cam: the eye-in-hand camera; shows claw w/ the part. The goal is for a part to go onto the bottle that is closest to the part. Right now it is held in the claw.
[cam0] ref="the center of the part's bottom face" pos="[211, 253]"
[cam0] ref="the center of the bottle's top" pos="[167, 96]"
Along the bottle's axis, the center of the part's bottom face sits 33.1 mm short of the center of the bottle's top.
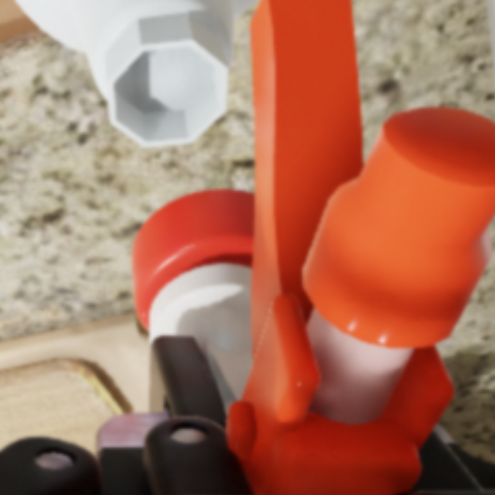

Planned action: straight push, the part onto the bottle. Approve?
No. Shift the part 4.0 mm left and 17.4 mm towards the camera. Then guide it straight on.
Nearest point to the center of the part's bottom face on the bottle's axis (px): [180, 191]
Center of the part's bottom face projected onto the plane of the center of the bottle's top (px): [195, 156]
